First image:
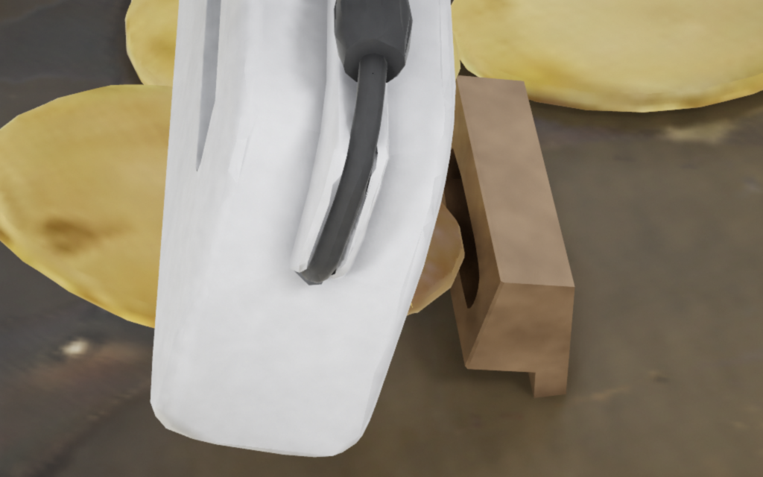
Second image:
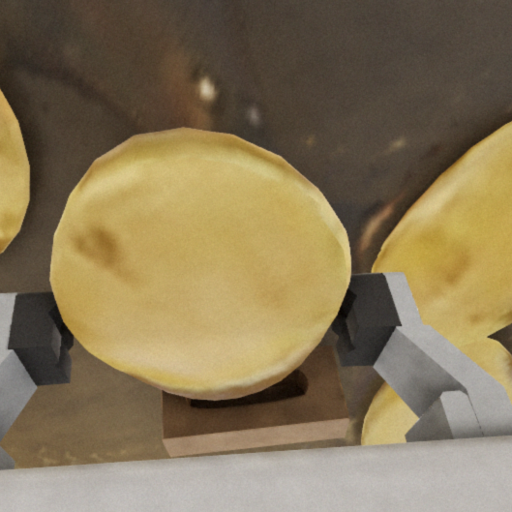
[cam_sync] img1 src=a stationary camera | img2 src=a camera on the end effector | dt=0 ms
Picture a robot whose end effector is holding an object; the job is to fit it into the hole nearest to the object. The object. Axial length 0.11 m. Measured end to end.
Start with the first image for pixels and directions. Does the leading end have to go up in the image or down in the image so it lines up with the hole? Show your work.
Leading end at x=460, y=245, hole at x=460, y=225
Gap along the axis ≈ 1.3 mm
Pushed straight in, it lands at x=466, y=246
Its miss has a component of 20.8 px down in the image
Scale that way ≈ 4.45 px/mm
Offset = 20.8 / 4.45 = 4.7 mm
Answer: up
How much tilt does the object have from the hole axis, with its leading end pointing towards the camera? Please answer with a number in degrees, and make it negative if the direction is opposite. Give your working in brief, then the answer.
Leading end at x=460, y=245
50 mm back along its center line: x=247, y=213
If it were straight, that would be at x=241, y=231
The difference has a component of 3.6 px towards the camera
At about 0.92 px/mm, that's 3.6 / 0.92 = 3.9 mm
Its tail end leans asin(3.9 / 50) = 4° that way, so its leading end points away from the camera
Answer: -4
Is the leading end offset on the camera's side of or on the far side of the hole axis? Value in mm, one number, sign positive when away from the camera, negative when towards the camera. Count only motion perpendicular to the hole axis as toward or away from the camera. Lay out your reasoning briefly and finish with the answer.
The first image: leading end at x=460, y=245, hole at x=460, y=225
The second image: leading end at x=225, y=391, hole at x=245, y=389
Let g be the gap along the axis, d the offset away from the first image's camera, and s the offset downward in the first image
s ≈ 4.7 mm
In the first image it looks -0.4 mm out along the axis: 0.96 g + 0.3 d = -0.4
In the second image it looks -7.1 mm across the axis (right is positive): 0.68 d - 0.73 s = -7.1
Solving: g = 1.3 mm, d = -5.4 mm
Answer: -5.4
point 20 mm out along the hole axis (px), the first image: x=375, y=219
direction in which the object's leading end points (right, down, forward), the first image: [0.93, 0.14, 0.33]
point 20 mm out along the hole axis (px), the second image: x=242, y=360
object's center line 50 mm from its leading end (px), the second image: x=211, y=323
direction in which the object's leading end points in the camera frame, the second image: [0.11, 0.43, 0.90]
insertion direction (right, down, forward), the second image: [0.12, 0.53, 0.84]
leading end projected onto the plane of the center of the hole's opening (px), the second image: x=226, y=393
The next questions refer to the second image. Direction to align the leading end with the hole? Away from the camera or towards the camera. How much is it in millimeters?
away, 0.5 mm
